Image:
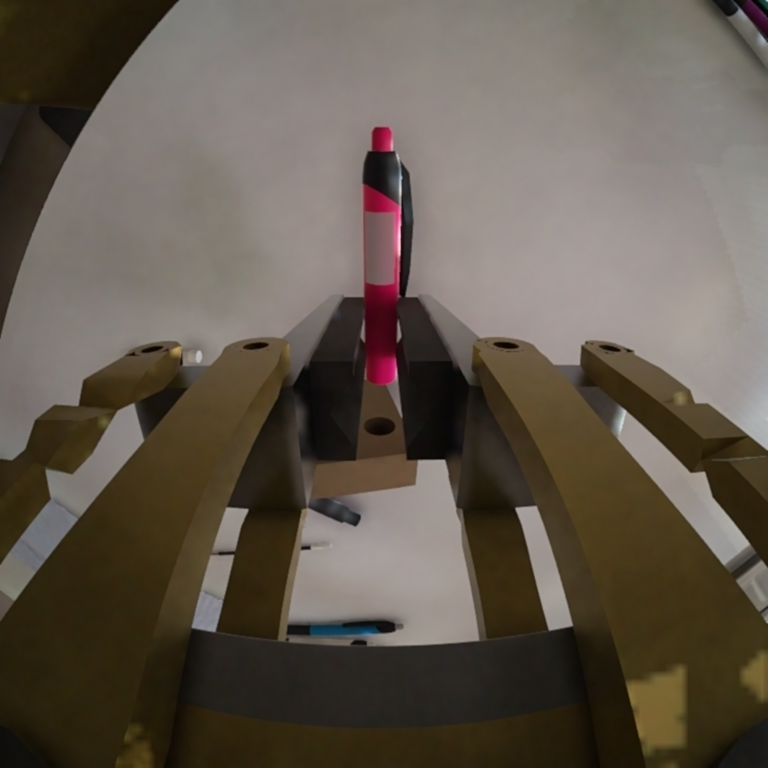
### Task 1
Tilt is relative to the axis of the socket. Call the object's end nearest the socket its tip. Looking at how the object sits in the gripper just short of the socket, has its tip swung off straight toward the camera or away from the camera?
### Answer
Its tip has swung 7° away from the camera.
